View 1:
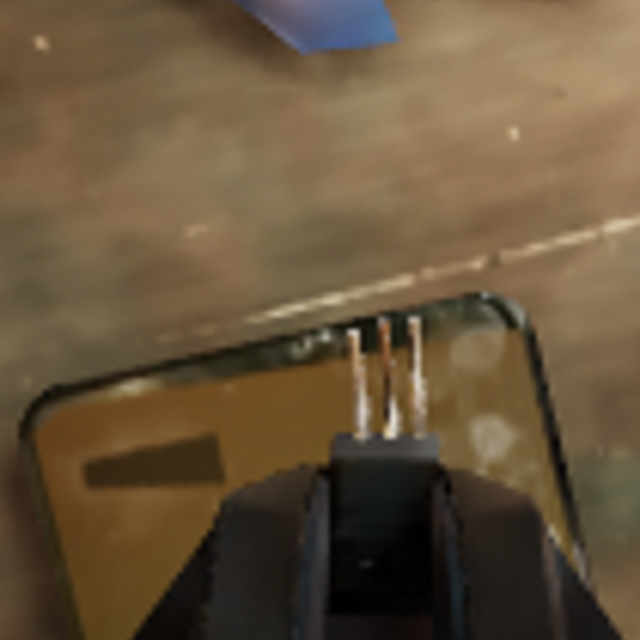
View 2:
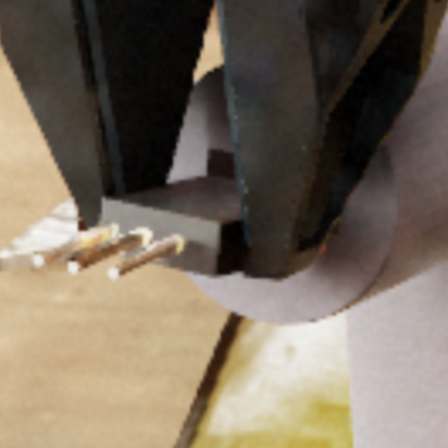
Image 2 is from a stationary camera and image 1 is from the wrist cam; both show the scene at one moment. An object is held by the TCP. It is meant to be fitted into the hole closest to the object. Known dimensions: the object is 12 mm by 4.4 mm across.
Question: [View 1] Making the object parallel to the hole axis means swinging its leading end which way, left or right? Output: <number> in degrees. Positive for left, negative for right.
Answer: -1
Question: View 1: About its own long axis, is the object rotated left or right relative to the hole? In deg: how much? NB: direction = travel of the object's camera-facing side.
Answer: 1° right
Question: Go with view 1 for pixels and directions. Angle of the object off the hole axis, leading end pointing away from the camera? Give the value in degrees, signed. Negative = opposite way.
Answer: 3
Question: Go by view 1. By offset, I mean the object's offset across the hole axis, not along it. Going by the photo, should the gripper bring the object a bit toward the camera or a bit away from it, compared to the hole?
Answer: A bit toward the camera, 1.6 mm.
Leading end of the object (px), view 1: [374, 581]
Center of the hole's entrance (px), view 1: [374, 599]
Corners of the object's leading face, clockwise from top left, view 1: [318, 566], [429, 568], [430, 595], [317, 593]
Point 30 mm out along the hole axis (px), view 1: [376, 345]
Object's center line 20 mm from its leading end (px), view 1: [380, 421]
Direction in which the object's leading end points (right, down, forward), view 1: [-0.06, 0.89, 0.45]
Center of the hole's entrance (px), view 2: [273, 191]
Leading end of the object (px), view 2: [266, 213]
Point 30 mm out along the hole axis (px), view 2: [96, 261]
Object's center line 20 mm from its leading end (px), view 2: [147, 244]
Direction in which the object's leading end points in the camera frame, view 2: [0.34, -0.11, 0.93]
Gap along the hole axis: 1.2 mm
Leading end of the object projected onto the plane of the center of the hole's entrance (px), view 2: [272, 210]
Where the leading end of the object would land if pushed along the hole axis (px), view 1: [373, 590]
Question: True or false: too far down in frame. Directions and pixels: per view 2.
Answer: True
